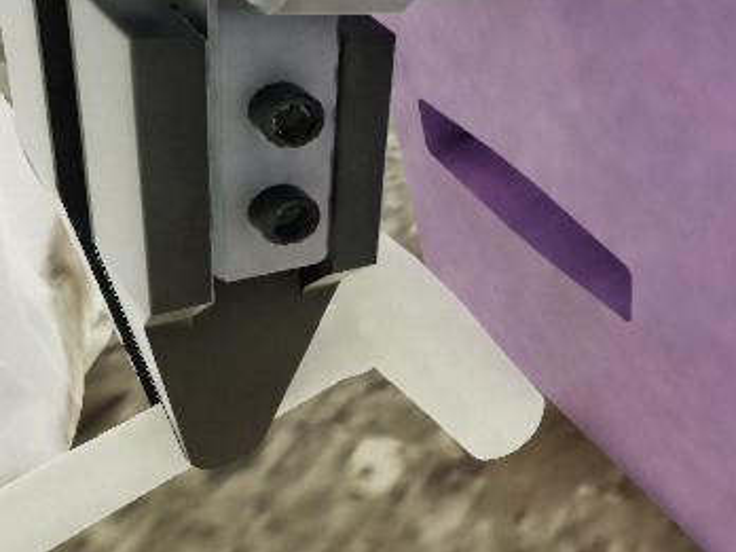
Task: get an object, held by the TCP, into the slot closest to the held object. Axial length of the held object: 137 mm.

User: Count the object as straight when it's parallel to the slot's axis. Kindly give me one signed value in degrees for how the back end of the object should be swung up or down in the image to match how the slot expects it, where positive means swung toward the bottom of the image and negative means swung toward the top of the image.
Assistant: -4°
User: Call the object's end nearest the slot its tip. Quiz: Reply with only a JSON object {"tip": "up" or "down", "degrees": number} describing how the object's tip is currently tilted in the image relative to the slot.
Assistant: {"tip": "up", "degrees": 4}
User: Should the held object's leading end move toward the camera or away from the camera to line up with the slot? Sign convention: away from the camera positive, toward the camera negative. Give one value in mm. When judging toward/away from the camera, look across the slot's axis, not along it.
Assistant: +1.9
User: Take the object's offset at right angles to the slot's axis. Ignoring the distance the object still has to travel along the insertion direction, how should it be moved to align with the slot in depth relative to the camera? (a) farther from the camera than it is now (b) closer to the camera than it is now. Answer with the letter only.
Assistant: a
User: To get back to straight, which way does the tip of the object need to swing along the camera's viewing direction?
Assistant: Away from the camera
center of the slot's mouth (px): (517, 203)
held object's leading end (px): (440, 284)
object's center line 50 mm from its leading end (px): (21, 518)
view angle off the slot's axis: 67°
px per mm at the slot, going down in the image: 6.6
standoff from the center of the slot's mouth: 16.7 mm
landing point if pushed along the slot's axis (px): (540, 236)
